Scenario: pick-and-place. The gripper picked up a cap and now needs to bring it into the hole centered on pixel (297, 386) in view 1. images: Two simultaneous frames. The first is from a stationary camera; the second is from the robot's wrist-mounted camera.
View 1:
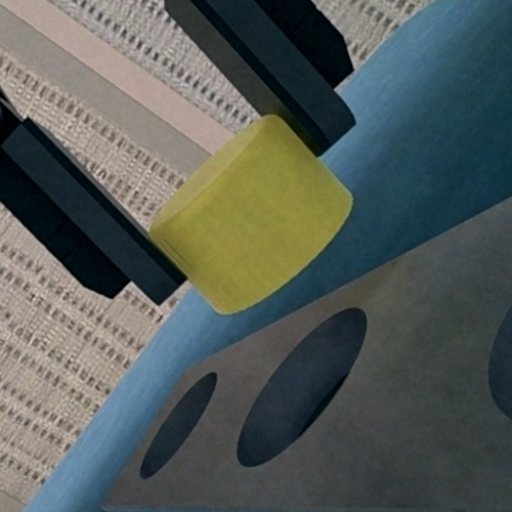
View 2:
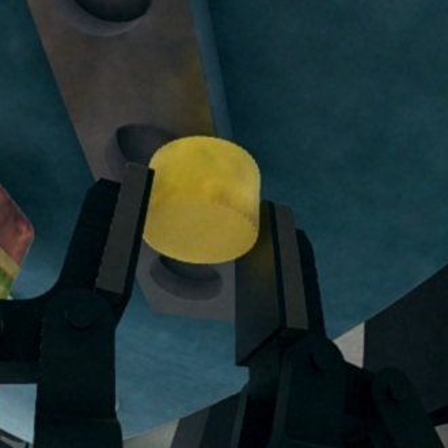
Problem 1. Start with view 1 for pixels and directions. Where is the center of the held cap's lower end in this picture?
(281, 254)
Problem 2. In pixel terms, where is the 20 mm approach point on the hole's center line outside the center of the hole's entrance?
(197, 316)
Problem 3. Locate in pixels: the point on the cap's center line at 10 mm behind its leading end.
(243, 214)
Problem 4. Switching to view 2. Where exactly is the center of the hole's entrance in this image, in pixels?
(149, 164)
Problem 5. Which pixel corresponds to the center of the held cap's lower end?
(204, 174)
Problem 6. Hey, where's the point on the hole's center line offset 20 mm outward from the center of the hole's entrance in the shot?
(127, 208)
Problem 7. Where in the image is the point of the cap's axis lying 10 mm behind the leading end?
(200, 204)
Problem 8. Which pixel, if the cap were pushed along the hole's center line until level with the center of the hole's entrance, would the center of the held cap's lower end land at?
(213, 148)
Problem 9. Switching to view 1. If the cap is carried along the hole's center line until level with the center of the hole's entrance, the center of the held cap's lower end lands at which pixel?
(336, 293)
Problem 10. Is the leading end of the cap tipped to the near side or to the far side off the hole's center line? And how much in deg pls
6° to the far side
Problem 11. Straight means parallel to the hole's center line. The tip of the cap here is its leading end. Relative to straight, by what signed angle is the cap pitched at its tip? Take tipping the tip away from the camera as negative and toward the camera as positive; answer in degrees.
-6°
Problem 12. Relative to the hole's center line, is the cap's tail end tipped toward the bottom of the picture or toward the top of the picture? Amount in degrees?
10° up
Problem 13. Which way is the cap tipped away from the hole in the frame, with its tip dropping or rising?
dropping
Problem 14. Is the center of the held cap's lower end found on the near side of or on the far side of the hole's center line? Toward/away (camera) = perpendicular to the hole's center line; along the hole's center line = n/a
Far side
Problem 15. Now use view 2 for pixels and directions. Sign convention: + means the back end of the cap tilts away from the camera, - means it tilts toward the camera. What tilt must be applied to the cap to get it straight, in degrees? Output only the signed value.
-5
